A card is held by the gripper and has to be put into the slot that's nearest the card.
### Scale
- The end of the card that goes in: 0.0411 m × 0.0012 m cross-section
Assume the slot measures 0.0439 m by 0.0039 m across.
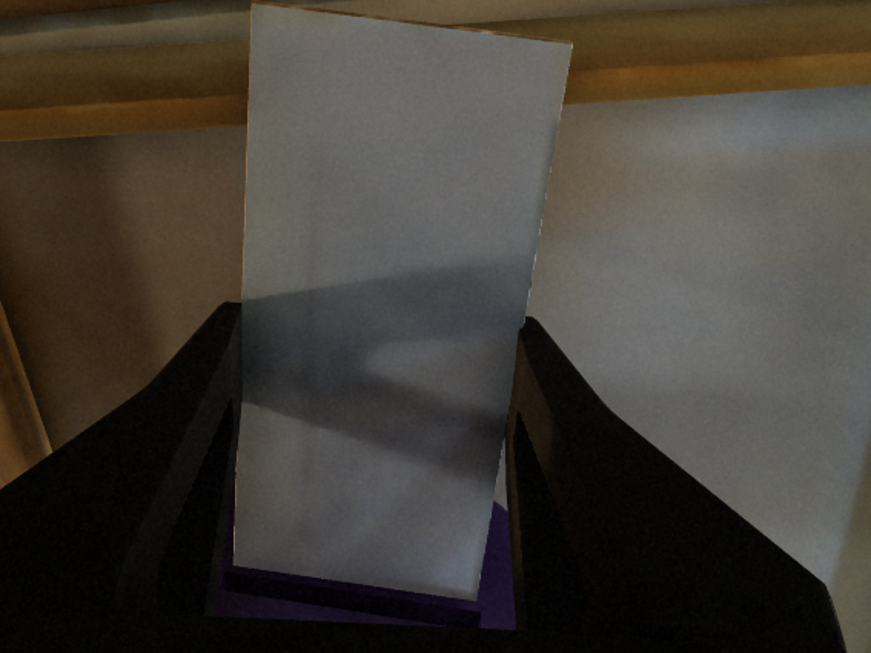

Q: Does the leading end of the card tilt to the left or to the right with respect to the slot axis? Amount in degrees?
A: left, 1°
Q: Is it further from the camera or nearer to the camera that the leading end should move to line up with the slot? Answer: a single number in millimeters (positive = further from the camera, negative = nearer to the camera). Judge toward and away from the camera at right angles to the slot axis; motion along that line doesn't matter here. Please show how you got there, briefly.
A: Leading end at (353, 582), slot at (350, 601)
Gap along the axis ≈ 2.4 mm
Pushed straight in, it lands at (352, 591)
Its miss has a component of 9.3 px further from the camera
Scale that way ≈ 4.83 px/mm
Offset = 9.3 / 4.83 = 1.9 mm
Answer: -1.9
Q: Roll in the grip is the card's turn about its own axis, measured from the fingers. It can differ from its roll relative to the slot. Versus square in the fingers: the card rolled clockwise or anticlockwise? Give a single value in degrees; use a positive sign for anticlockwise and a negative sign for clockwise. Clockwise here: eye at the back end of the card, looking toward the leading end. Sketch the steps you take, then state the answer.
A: Across its leading end, its midline runs from (233, 563) to (475, 601)
Square in the fingers, that would run from (231, 573) to (475, 591)
So it's rolled about 7° clockwise
Answer: -7
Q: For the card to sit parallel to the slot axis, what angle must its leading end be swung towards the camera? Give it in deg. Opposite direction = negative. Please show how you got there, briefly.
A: If it were straight, the card would be seen about 39° from end-on
It's seen about 47° from end-on
Its back end leans 47 - 39 = 8° further from the camera, so its leading end points nearer to the camera
Answer: -8
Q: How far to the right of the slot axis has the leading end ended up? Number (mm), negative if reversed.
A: 0.3
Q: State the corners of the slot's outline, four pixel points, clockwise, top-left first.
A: (224, 571), (481, 612), (480, 631), (218, 589)
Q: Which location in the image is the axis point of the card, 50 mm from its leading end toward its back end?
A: (379, 328)
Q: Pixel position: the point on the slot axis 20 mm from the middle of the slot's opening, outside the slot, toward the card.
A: (357, 520)
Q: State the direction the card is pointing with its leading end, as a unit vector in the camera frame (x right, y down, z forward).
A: [-0.08, 0.85, 0.51]
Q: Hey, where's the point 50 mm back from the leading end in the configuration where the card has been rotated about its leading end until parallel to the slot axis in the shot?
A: (373, 357)
